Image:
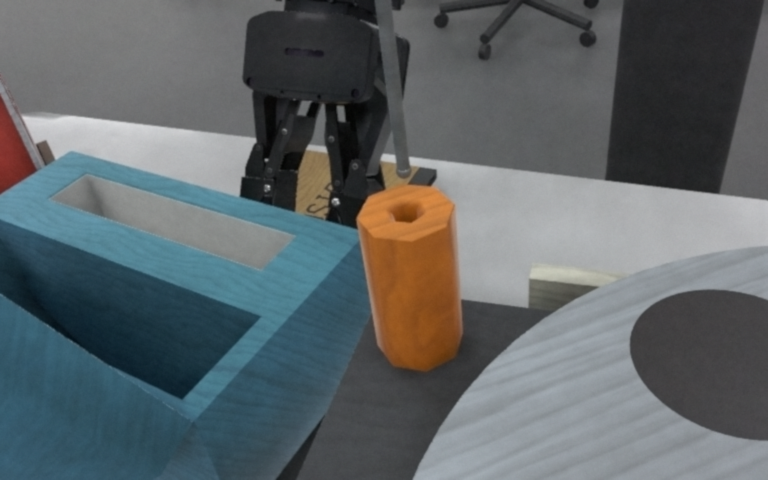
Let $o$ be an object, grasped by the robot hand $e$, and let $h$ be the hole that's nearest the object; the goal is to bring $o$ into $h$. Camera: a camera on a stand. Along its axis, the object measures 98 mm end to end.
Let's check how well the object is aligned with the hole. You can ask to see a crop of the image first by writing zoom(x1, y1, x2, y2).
zoom(320, 30, 560, 270)
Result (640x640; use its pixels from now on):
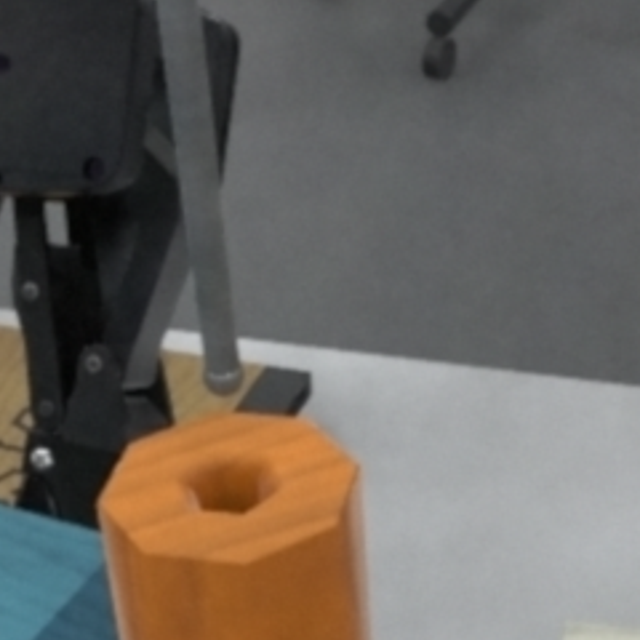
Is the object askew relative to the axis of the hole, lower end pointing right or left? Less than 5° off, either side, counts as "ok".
ok
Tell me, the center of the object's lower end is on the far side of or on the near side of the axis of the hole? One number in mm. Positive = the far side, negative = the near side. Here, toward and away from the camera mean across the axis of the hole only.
-4.0
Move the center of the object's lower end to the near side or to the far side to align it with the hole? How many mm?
4.0 mm to the far side
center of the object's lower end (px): (225, 393)
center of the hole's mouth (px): (228, 481)
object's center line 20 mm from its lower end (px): (199, 177)
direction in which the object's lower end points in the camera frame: [0.12, 0.78, 0.62]
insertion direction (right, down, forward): [0.11, 0.78, 0.61]
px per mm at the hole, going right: 11.2
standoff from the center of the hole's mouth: 11.9 mm
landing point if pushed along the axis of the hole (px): (238, 507)
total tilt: 0.7°
